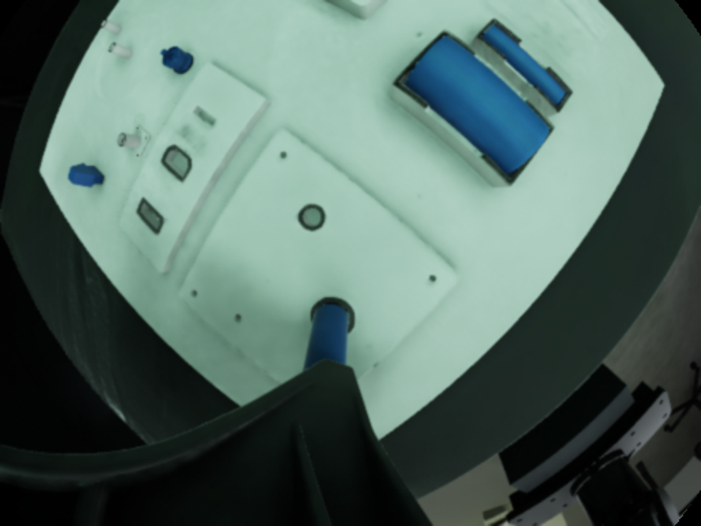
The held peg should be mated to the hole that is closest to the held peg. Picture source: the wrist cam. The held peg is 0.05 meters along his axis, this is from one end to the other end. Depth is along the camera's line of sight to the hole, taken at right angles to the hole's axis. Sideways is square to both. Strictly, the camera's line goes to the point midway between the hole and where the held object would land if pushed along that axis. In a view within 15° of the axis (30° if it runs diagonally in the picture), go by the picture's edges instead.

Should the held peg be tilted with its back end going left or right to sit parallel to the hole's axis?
Left
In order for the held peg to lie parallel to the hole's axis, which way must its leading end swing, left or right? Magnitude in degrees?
Right, 9°
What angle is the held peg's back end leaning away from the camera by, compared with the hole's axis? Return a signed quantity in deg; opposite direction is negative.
12
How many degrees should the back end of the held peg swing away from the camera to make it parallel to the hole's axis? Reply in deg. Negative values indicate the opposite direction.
-12
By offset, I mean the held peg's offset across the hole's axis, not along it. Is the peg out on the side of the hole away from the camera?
No
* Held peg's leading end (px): (331, 317)
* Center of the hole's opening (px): (333, 318)
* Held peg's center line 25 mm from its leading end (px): (326, 355)
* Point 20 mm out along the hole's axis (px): (325, 336)
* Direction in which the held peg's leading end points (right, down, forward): [0.02, -0.46, 0.89]
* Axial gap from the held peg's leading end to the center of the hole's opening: 0.80 cm
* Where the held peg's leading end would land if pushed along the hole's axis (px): (333, 310)
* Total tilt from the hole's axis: 15°
